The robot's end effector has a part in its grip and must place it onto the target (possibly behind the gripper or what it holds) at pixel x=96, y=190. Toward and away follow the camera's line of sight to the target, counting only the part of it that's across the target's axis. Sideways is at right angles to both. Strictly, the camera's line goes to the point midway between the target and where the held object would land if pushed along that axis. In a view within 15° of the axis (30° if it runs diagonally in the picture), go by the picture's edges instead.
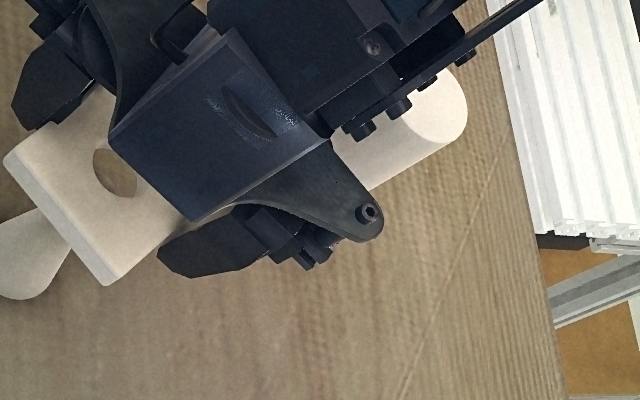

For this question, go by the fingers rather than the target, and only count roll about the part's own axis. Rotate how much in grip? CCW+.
+9°
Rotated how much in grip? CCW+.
-9°
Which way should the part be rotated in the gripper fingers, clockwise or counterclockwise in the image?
Counterclockwise
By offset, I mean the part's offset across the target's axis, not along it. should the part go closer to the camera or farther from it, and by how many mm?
closer to the camera, 4 mm
